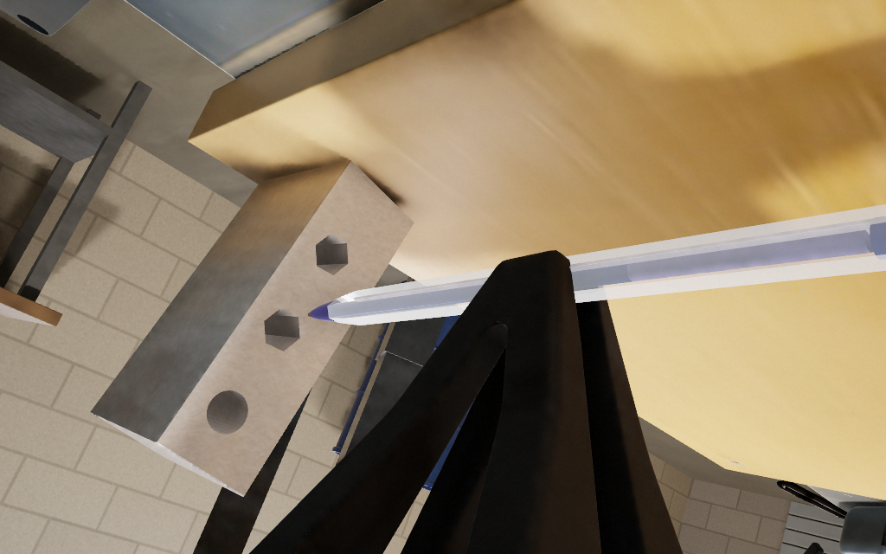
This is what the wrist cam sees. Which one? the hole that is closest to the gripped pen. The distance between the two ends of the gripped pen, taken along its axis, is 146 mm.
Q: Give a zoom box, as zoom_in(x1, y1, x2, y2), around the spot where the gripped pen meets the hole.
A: zoom_in(240, 250, 410, 420)
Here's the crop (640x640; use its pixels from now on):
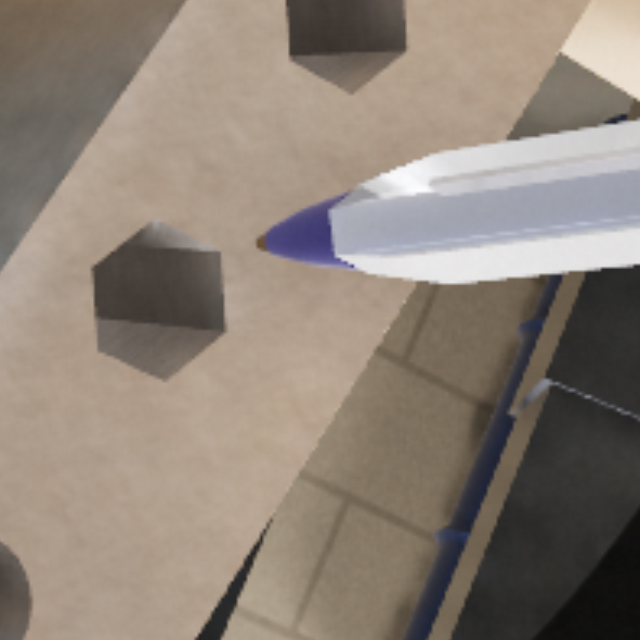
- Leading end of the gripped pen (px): (260, 243)
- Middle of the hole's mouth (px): (160, 300)
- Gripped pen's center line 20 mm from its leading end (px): (425, 221)
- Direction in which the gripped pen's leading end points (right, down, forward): [-0.65, 0.10, 0.75]
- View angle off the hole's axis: 27 deg
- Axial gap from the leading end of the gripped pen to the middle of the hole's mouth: 11 mm
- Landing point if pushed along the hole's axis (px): (188, 239)
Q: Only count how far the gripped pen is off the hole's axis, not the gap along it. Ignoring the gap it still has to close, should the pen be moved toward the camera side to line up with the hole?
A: Yes
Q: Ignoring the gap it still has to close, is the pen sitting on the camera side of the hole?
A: No
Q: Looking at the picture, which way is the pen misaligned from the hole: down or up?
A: Up
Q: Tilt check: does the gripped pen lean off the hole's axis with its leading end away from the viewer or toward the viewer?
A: Toward
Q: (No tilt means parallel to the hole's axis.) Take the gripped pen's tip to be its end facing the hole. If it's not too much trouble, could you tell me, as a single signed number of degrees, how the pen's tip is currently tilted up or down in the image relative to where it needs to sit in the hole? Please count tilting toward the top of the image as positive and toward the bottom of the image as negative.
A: -6°
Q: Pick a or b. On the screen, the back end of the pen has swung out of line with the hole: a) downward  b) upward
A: b
